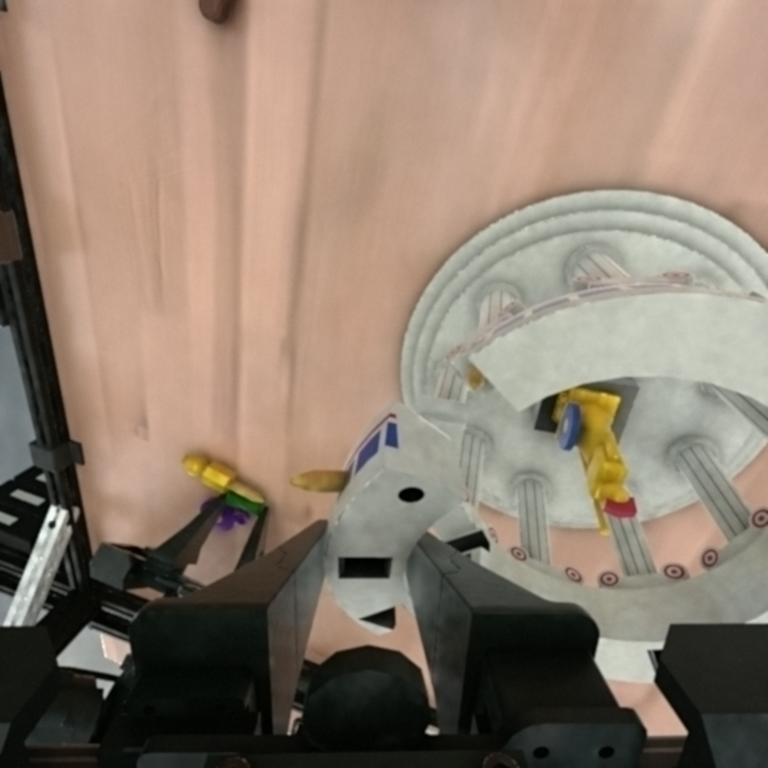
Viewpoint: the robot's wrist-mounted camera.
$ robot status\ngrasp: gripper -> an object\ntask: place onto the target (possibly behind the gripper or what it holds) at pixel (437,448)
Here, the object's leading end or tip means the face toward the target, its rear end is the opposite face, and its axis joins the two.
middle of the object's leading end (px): (386, 502)
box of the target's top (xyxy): [410, 414, 466, 480]
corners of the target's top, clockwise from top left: (417, 414), (466, 423), (456, 480), (410, 470)
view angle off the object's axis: 55.4 deg
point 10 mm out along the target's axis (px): (434, 460)
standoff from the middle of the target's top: 43.7 mm
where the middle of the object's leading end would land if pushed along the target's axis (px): (407, 444)

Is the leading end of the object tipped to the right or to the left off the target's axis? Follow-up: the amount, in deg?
18.2 deg left

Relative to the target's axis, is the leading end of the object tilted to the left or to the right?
left

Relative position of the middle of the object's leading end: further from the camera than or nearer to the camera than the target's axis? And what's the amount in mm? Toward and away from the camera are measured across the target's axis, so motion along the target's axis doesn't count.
3.3 mm further

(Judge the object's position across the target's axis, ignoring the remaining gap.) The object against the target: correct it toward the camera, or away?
toward the camera

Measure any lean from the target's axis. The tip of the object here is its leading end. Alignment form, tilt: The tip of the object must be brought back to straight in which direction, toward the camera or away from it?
The tip must be brought back 11.8° away from the camera.
